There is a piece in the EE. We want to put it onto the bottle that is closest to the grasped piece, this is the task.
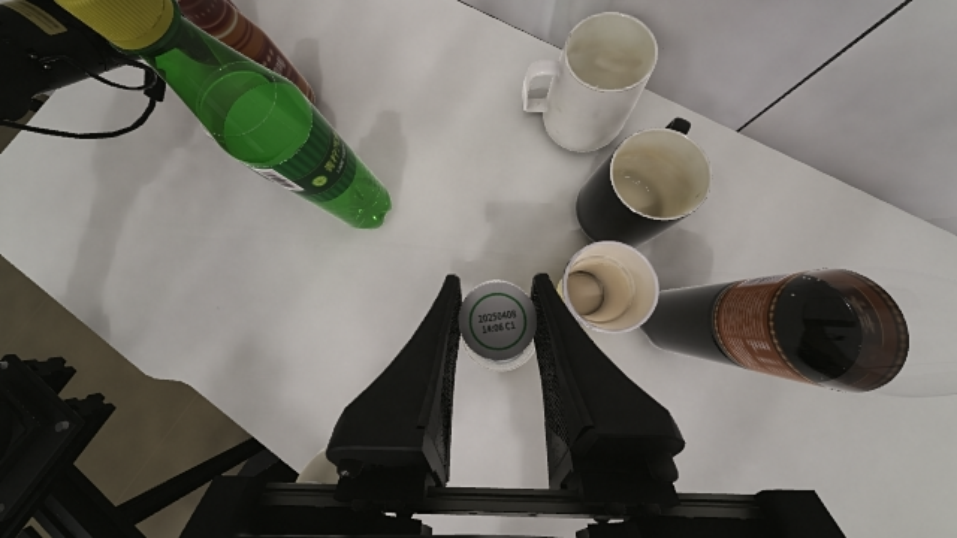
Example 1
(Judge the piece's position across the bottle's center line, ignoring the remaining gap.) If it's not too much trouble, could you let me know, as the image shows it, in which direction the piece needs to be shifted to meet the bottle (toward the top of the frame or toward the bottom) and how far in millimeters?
Toward the bottom of the frame, 10.1 mm
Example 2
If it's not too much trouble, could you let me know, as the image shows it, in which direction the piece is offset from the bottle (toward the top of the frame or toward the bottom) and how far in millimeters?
Toward the top of the frame, 10.1 mm
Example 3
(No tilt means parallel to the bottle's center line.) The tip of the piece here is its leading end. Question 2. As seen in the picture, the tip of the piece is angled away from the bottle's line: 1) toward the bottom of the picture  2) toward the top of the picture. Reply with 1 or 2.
2
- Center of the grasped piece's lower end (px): (496, 315)
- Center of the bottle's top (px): (499, 335)
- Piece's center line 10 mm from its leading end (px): (497, 319)
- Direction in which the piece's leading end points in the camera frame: [0.03, 0.00, 1.00]
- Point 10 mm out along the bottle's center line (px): (500, 337)
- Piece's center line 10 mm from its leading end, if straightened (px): (496, 315)
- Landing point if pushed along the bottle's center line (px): (496, 315)
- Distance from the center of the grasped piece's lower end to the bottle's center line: 10.2 mm
